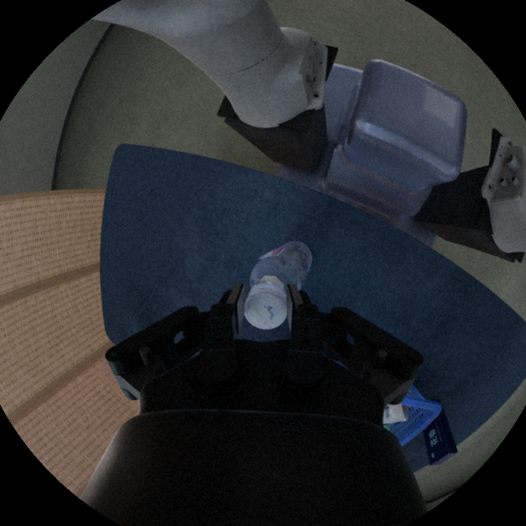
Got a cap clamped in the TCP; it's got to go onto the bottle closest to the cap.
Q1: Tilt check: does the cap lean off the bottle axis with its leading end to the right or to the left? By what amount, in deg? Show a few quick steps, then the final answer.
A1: Leading end at [267, 299]
20 mm back along its center line: [265, 311]
If it were straight, that would be at [259, 309]
The difference has a component of 5.3 px to the right
At about 1.27 px/mm, that's 5.3 / 1.27 = 4.2 mm
Its tail end leans asin(4.2 / 20) = 12° that way, so its leading end points to the left
=> 12° left

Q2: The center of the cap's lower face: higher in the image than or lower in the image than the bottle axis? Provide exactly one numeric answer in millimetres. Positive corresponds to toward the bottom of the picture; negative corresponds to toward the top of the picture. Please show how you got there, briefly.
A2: Leading end at [267, 299], bottle at [264, 295]
Gap along the axis ≈ 5.5 mm
Pushed straight on, it lands at [269, 297]
Its miss has a component of 0.8 px toward the bottom of the picture
Scale that way ≈ 1.06 px/mm
Offset = 0.8 / 1.06 = 0.8 mm
=> 0.8
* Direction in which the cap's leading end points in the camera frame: [0.11, -0.29, 0.95]
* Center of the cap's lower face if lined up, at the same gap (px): [262, 298]
